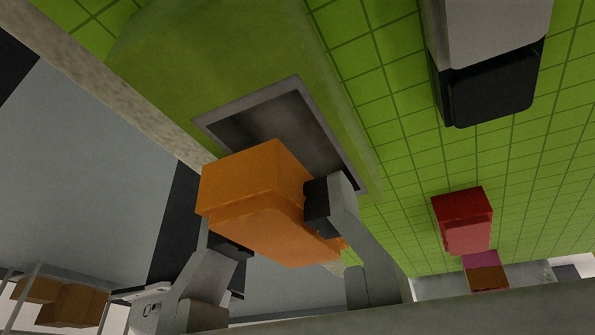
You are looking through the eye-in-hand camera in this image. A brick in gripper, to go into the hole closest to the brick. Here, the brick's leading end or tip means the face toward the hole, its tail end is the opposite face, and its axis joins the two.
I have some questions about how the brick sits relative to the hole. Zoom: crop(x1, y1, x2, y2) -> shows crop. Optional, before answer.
crop(100, 10, 410, 320)
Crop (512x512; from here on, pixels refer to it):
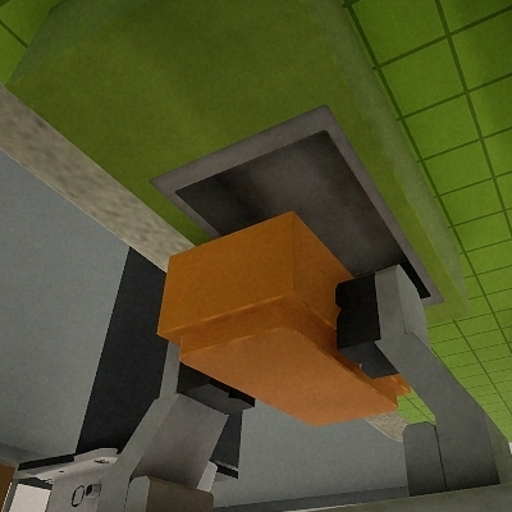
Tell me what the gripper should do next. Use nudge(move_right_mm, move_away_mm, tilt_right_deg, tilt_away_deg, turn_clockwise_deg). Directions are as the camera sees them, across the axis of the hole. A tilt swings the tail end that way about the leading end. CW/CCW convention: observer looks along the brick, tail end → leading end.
nudge(5.0, -9.8, -1, -1, 1)
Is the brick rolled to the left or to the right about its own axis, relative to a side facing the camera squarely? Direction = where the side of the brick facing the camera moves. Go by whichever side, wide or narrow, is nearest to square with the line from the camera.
Left
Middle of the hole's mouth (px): (322, 251)
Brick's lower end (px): (302, 298)
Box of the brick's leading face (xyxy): [168, 209, 402, 354]
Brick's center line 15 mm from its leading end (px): (303, 352)
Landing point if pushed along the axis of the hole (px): (302, 274)
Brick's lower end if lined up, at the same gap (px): (322, 277)
